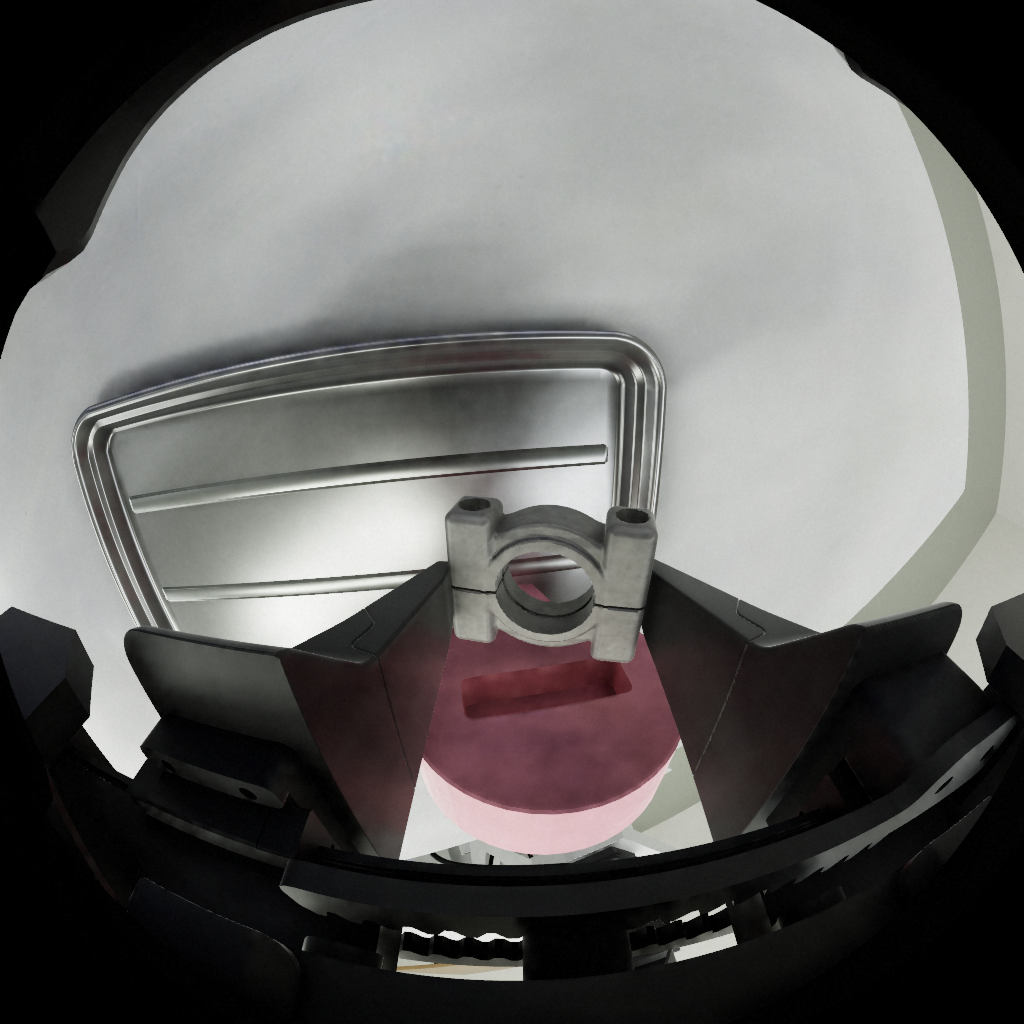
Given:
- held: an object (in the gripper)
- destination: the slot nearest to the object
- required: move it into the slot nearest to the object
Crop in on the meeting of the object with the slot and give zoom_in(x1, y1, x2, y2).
zoom_in(380, 510, 680, 810)
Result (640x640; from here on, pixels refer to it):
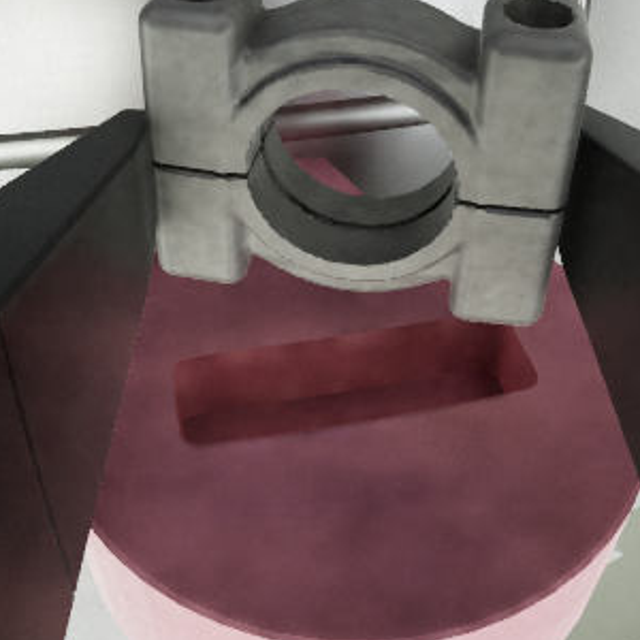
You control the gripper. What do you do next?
Roll the object 23.2 deg anticlockwise, as seen from its tail end. Then push it straight in.
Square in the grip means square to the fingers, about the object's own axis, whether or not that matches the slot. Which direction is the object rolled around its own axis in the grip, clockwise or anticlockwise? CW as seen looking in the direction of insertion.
Clockwise
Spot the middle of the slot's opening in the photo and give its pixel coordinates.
[355, 376]
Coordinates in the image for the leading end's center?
[353, 277]
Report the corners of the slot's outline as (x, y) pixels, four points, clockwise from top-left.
[169, 357], [501, 307], [544, 385], [181, 447]
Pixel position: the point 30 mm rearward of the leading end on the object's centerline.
[364, 73]
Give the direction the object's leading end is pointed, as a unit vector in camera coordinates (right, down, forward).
[0.00, 0.91, 0.41]
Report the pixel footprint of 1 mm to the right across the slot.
7.1
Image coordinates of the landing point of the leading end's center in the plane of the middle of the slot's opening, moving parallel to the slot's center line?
[348, 379]
